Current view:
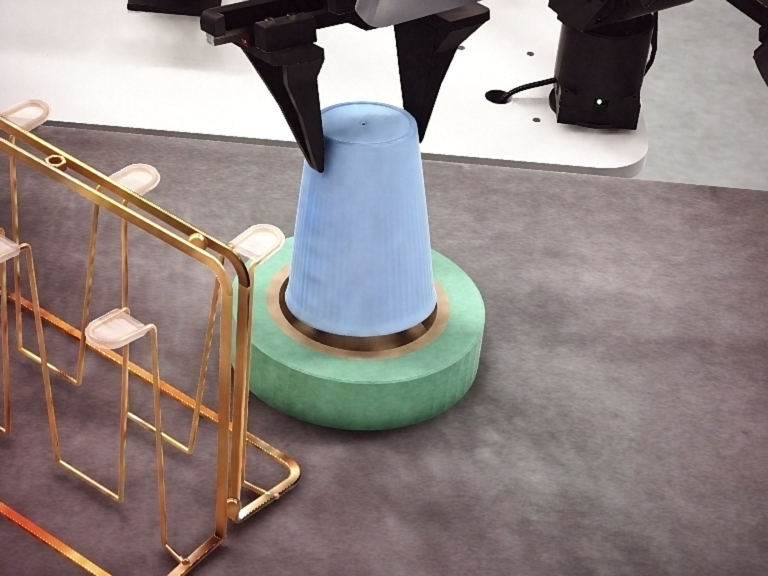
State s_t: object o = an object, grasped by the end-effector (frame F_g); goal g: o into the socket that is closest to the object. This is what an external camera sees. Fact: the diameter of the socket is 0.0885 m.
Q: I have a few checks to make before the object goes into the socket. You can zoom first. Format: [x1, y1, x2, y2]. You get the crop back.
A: [90, 40, 490, 440]
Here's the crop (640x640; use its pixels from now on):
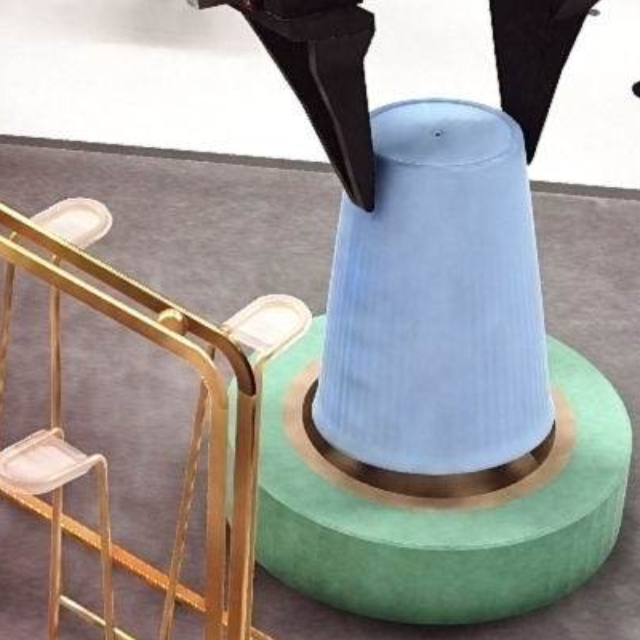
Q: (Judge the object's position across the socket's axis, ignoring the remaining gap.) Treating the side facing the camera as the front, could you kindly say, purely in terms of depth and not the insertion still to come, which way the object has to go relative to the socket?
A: Toward the back
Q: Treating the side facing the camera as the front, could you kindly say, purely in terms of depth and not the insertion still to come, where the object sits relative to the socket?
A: In front of it
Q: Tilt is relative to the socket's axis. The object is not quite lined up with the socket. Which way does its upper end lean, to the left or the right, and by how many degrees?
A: To the left, 4°
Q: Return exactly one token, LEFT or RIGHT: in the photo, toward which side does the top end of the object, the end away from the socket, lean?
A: LEFT
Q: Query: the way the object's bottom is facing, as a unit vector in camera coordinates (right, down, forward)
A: [-0.02, 0.87, 0.50]
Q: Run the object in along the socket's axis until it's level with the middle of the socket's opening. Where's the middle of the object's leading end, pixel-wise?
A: (432, 426)
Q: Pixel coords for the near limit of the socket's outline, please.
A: (421, 497)
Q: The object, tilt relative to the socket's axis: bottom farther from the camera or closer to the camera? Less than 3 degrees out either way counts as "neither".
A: Closer
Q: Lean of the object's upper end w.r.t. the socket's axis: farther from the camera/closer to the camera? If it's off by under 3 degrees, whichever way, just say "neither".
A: Farther
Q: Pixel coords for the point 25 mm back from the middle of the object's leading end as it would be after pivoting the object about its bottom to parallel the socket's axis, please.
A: (439, 353)
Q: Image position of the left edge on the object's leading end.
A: (312, 408)
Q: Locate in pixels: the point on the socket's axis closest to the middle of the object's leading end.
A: (430, 405)
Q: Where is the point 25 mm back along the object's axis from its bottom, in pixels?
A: (434, 349)
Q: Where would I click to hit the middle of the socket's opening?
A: (429, 419)
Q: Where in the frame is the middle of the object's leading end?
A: (433, 412)
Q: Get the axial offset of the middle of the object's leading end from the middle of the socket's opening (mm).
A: 5.9
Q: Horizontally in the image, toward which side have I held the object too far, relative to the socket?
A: The right.
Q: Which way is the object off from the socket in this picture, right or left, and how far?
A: Right, 1.3 mm
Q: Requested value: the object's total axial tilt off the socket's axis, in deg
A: 8
